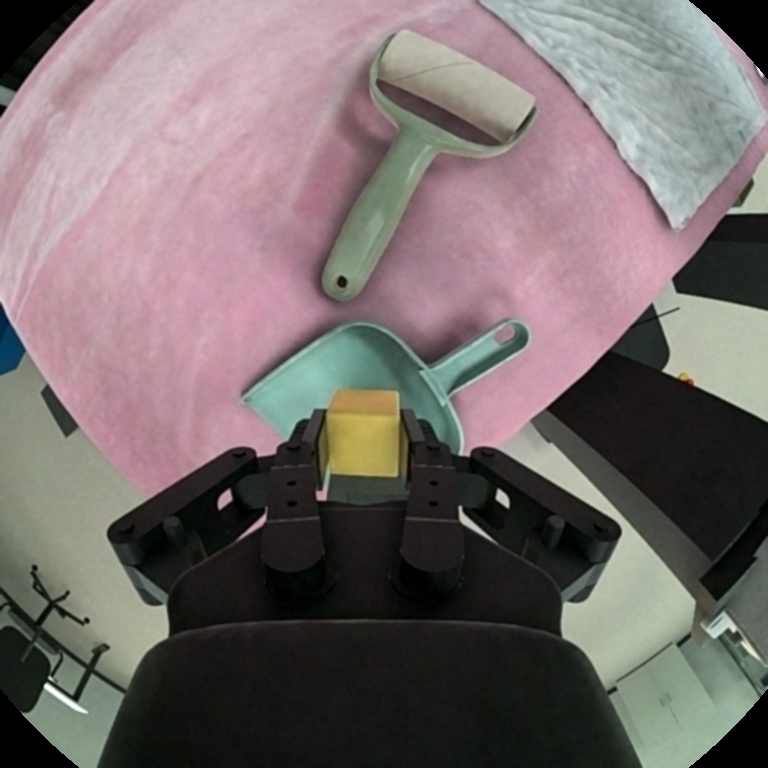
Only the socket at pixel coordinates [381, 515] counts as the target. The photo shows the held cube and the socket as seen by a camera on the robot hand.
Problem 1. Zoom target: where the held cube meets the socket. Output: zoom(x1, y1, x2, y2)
zoom(220, 380, 450, 610)
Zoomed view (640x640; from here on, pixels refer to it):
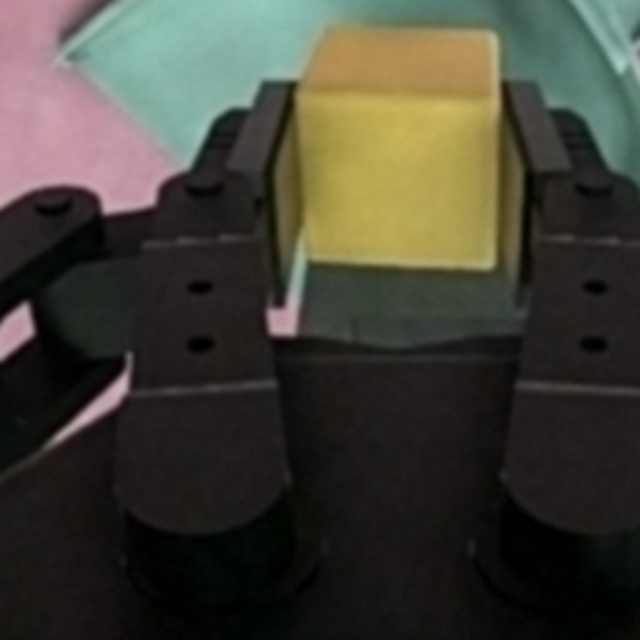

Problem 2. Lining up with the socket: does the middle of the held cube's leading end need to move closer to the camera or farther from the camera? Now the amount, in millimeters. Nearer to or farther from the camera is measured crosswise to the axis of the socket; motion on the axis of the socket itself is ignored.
closer, 20.9 mm

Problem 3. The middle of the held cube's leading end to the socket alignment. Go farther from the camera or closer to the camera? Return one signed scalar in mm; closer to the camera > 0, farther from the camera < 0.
20.9

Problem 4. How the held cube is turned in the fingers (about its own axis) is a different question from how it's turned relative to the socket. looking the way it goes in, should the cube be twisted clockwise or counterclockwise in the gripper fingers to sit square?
counterclockwise

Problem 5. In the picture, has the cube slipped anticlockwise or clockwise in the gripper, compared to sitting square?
clockwise

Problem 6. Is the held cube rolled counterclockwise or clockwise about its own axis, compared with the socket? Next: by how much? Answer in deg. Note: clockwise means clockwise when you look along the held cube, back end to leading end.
clockwise, 5°

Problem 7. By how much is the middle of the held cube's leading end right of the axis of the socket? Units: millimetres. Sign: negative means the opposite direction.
-7.7

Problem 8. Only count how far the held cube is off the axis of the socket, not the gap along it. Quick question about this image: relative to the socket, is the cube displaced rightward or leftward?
It's displaced leftward.
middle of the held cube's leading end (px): [406, 220]
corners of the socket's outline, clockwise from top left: [351, 316], [535, 314], [563, 443], [342, 447]
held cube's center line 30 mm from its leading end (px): [405, 65]
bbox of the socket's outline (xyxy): [342, 314, 563, 447]
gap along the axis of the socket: 19.2 mm
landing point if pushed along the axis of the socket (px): [406, 306]
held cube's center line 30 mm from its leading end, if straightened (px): [406, 65]
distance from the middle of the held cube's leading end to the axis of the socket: 22.3 mm
